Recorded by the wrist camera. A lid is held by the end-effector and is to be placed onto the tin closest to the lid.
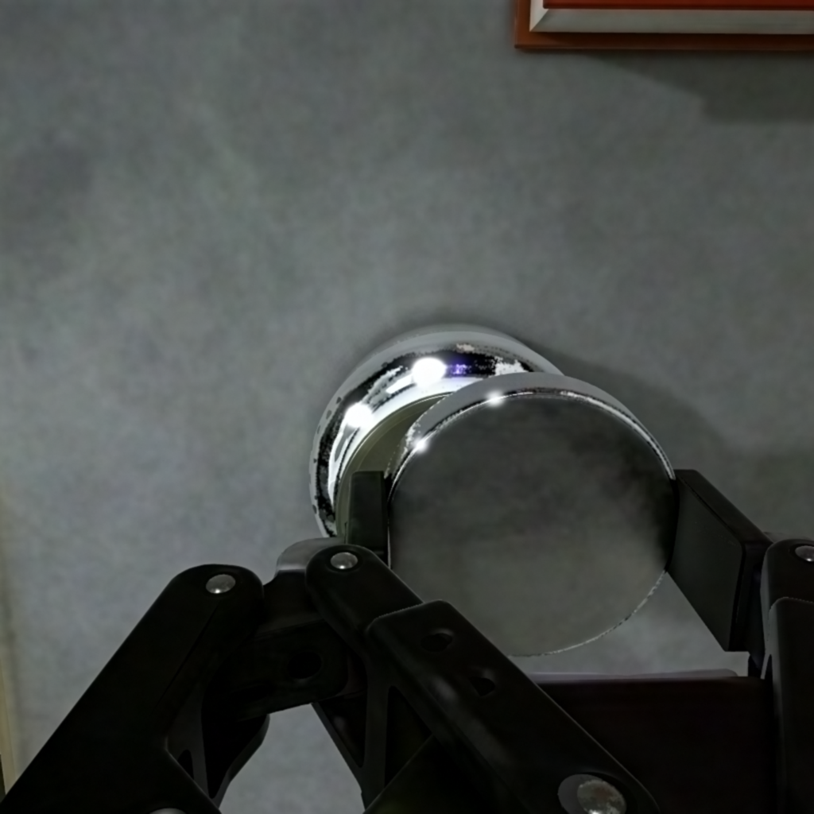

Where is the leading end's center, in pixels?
[521, 507]
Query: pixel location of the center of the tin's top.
[464, 518]
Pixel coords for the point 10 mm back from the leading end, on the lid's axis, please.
[529, 528]
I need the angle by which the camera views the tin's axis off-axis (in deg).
22°
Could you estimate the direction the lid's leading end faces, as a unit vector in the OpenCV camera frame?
[-0.03, -0.33, 0.94]
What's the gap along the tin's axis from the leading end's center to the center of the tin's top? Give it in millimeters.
6.0 mm
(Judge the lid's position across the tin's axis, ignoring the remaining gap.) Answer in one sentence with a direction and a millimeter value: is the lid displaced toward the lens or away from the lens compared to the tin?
It is displaced 1.1 mm toward the lens.
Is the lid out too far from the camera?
No
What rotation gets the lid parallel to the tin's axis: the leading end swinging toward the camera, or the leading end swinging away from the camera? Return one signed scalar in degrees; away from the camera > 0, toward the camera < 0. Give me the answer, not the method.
6
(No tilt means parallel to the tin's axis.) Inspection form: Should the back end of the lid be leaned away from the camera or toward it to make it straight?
The back end should be leaned 6° toward the camera.
